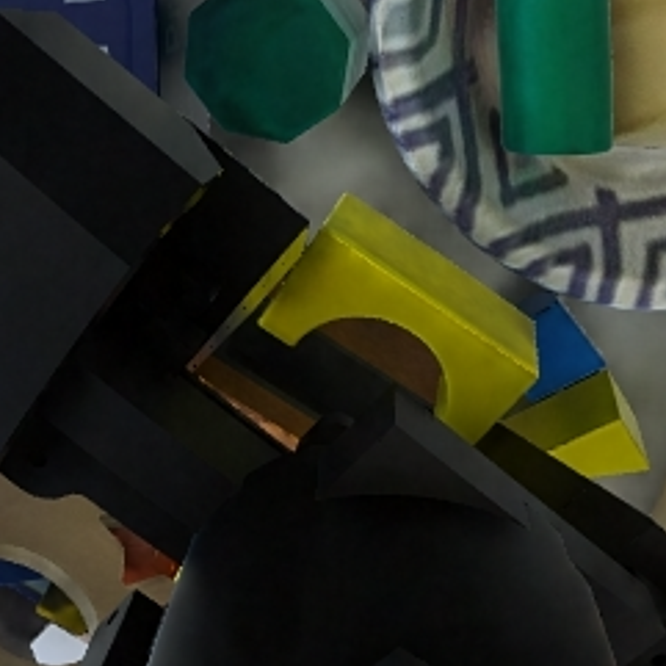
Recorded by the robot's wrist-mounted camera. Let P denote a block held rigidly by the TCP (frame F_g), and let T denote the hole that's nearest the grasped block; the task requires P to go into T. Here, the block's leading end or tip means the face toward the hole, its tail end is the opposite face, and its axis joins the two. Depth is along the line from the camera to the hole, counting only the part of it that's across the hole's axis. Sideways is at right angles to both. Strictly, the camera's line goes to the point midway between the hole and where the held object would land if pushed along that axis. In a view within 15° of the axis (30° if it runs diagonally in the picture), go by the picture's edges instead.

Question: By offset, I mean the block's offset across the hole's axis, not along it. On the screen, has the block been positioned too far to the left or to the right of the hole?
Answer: It has been positioned too far to the right.
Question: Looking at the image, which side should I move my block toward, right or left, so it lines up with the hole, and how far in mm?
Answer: Left, 2.1 mm
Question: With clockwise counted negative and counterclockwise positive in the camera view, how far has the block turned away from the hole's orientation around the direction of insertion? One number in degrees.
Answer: -3°
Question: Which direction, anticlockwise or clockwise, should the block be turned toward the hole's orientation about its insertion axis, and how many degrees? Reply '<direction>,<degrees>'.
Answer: anticlockwise,3
